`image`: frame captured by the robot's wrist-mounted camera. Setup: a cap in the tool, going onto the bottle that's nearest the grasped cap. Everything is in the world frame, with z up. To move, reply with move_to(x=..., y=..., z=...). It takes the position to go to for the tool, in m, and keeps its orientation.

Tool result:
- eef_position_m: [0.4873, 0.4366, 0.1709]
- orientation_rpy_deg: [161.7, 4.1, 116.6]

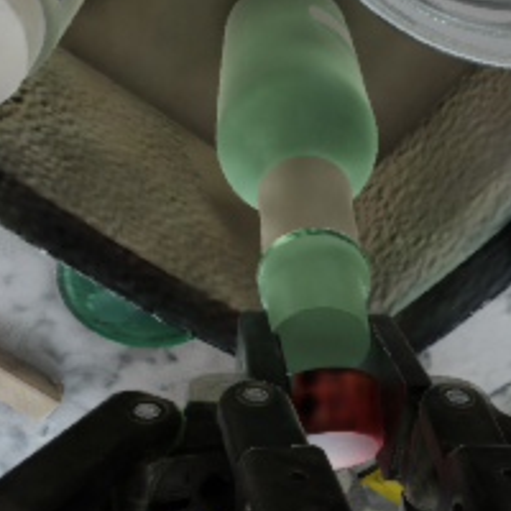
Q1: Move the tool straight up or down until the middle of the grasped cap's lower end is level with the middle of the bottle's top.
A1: move_to(x=0.4873, y=0.4366, z=0.1635)
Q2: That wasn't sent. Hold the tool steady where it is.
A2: move_to(x=0.4873, y=0.4366, z=0.1709)
